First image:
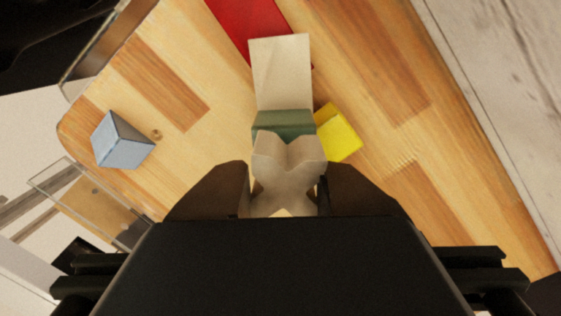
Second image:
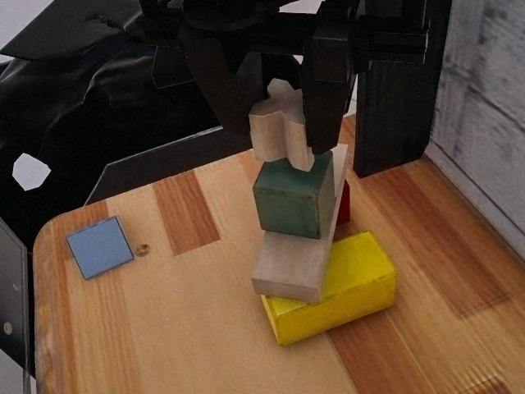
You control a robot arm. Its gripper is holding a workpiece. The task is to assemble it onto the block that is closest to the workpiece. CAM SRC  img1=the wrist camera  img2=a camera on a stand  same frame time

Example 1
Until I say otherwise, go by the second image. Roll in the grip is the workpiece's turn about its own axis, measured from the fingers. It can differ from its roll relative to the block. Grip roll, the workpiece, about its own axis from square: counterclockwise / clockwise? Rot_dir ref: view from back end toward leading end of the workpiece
clockwise
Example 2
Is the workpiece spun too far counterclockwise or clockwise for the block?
Clockwise
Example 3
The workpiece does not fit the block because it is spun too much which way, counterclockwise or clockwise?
clockwise
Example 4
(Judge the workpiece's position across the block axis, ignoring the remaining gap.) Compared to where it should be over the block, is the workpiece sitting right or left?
right
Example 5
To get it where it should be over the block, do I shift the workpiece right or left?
left
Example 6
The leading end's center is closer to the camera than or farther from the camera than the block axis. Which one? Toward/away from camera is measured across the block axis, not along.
farther
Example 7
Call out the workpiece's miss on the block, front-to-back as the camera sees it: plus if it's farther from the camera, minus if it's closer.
+2.8 mm
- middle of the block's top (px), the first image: [284, 156]
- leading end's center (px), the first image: [285, 160]
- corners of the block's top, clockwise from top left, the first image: [250, 126], [317, 124], [316, 184], [255, 186]
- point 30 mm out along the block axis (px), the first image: [285, 192]
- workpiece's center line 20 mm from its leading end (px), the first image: [285, 184]
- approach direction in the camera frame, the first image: [0.00, -0.42, 0.91]
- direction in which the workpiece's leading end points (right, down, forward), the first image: [0.01, -0.42, 0.91]
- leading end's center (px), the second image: [293, 146]
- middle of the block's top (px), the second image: [293, 168]
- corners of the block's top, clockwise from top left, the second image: [271, 141], [333, 149], [317, 198], [250, 188]
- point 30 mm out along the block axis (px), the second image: [286, 113]
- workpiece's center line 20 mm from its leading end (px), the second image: [288, 109]
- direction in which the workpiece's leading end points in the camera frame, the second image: [0.13, 0.67, 0.73]
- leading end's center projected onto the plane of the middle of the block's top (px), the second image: [295, 163]
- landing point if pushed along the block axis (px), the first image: [285, 150]
